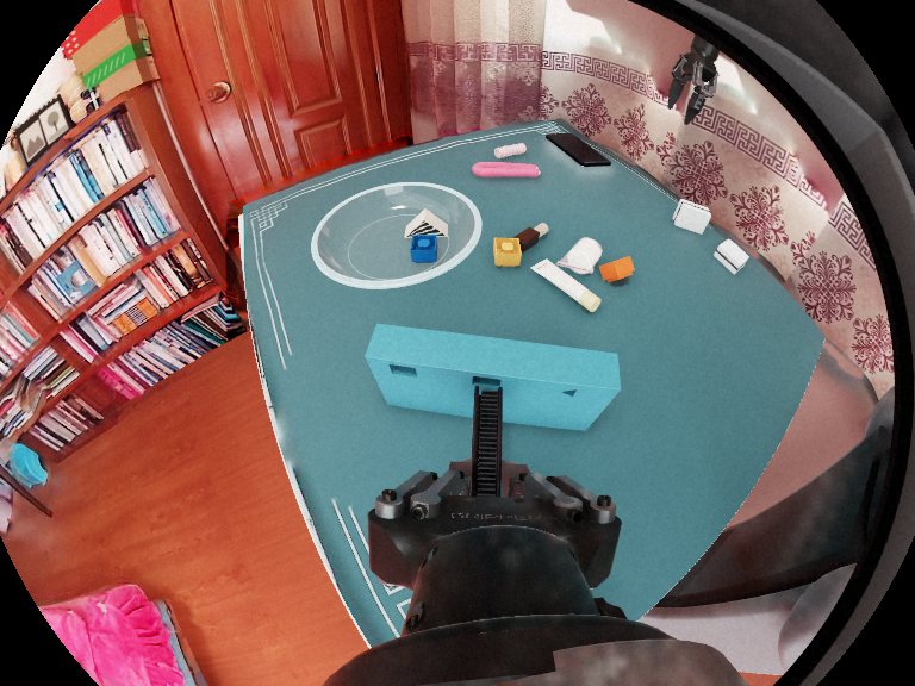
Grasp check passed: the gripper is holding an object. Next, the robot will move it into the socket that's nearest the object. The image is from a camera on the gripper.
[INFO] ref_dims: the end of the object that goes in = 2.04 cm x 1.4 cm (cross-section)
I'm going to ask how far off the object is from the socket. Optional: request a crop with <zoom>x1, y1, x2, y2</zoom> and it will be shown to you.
<zoom>390, 330, 540, 480</zoom>
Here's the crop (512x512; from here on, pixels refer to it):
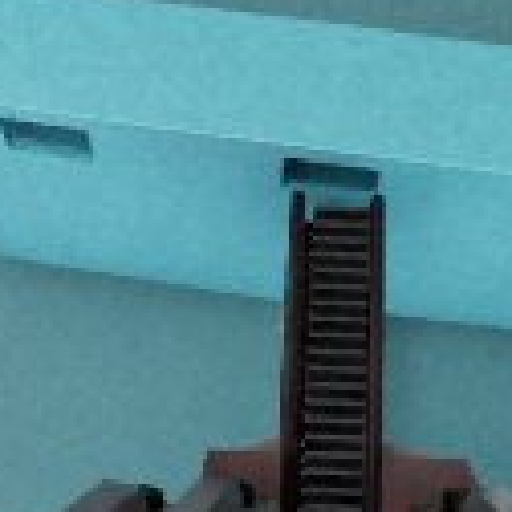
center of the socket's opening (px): (330, 179)
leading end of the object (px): (336, 204)
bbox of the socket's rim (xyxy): [281, 157, 381, 200]
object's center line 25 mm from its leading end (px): (333, 311)
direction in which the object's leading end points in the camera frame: [0.07, -0.83, 0.56]
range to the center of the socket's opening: 25.5 cm
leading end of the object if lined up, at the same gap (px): (328, 196)
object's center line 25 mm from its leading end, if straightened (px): (321, 310)
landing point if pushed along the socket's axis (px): (338, 188)

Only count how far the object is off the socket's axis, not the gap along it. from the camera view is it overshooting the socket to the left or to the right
to the right

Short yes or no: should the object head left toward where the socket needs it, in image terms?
Yes

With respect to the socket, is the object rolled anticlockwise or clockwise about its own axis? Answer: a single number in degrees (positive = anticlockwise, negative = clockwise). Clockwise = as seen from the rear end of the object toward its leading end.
-1

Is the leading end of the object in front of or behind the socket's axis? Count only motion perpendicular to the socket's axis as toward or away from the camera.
behind

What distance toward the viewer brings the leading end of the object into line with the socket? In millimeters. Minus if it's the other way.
+4

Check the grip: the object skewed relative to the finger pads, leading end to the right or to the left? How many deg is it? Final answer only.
0°

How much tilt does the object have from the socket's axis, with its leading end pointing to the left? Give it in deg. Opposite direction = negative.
+6

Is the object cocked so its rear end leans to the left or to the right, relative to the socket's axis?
right
